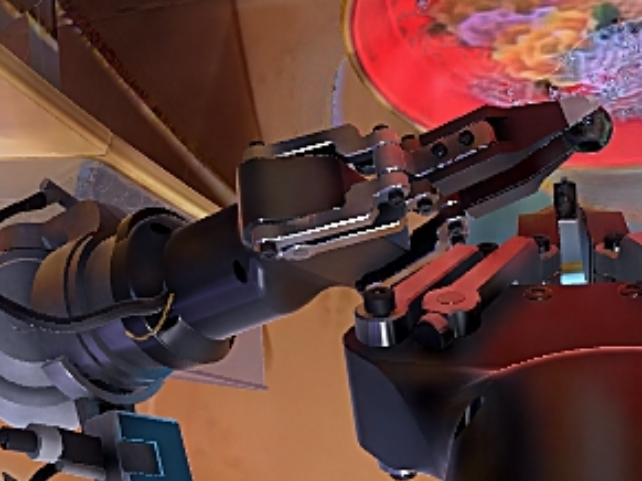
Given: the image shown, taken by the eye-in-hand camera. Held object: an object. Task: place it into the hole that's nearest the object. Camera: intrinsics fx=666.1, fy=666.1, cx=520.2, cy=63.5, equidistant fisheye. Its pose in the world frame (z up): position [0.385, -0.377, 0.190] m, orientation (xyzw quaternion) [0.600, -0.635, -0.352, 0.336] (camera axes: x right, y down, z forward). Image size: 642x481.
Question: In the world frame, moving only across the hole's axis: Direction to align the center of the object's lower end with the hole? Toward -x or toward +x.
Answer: +x
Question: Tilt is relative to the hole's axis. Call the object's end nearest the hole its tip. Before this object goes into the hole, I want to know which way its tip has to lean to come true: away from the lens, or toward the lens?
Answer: Away from the lens
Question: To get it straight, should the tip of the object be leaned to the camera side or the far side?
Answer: Lean it 12.5° to the far side.
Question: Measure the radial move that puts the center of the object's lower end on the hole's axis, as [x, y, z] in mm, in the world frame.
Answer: [10.2, -8.4, 0.0]
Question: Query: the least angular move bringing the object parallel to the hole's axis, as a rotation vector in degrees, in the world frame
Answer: [-1, 13, 0]
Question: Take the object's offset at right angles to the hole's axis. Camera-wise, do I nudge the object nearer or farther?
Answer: nearer
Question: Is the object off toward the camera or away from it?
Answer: away
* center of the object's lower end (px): (564, 177)
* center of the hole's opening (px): (588, 146)
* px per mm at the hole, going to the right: 2.9
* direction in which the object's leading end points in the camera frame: [-0.03, -0.94, 0.33]
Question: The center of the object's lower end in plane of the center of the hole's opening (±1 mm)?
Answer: no
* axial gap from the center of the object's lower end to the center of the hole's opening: 7 mm
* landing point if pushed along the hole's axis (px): (563, 159)
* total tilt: 12.5°
